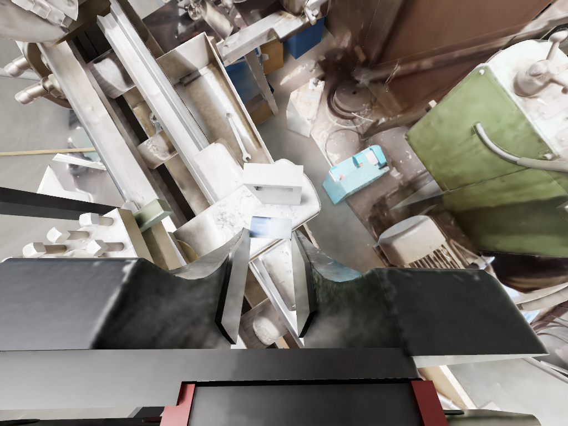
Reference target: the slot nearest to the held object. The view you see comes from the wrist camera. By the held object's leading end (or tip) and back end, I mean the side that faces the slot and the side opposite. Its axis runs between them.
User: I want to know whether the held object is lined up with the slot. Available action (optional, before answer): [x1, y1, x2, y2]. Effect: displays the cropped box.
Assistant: [200, 160, 310, 270]
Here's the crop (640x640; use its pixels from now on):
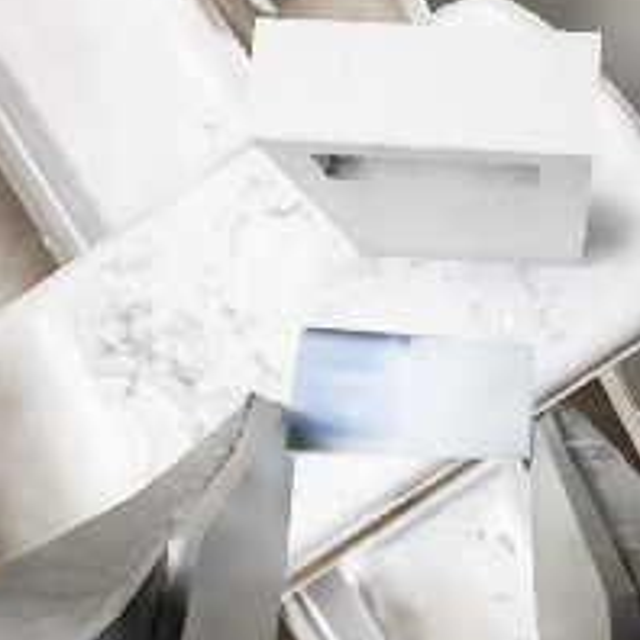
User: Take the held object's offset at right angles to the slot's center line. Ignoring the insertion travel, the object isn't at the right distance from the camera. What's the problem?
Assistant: It's too close to the camera.
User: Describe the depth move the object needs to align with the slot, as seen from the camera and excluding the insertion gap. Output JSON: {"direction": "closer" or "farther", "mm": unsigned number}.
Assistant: {"direction": "farther", "mm": 11}
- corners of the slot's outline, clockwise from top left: (307, 153), (540, 165), (541, 190), (329, 179)
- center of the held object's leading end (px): (416, 336)
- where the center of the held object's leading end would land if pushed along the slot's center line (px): (430, 152)
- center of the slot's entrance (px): (429, 172)
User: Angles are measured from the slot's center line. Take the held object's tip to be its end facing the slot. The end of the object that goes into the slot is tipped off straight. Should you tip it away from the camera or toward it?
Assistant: away
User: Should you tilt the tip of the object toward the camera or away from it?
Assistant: away
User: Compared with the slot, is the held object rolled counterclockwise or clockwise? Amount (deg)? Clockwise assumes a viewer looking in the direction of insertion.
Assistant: clockwise, 7°
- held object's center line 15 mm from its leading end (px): (406, 457)
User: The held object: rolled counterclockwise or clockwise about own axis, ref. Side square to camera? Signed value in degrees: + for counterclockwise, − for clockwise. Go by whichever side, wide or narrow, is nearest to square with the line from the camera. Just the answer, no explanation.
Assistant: 0
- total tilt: 2°
